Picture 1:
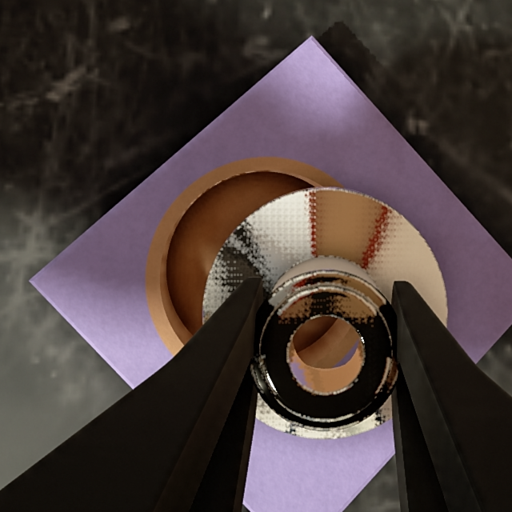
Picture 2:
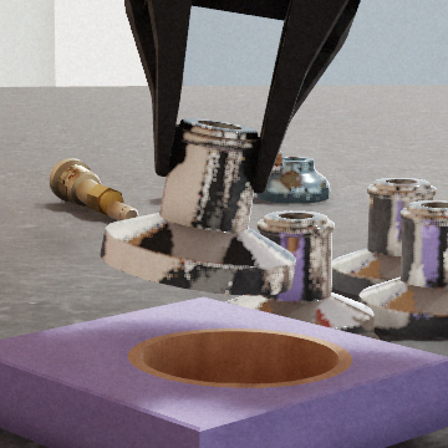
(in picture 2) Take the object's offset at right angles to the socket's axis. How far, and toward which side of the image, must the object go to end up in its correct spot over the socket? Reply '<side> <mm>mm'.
right 13mm
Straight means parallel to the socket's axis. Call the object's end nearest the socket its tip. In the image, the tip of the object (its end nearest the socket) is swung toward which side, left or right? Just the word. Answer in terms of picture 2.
left
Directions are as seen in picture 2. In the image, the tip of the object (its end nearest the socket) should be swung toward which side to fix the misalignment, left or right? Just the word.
right
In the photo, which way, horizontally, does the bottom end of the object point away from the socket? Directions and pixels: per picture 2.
Left
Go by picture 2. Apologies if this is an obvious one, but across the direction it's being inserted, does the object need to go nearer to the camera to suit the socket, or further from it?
nearer
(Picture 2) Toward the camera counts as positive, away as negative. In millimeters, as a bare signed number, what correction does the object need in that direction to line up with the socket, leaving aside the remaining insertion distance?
4
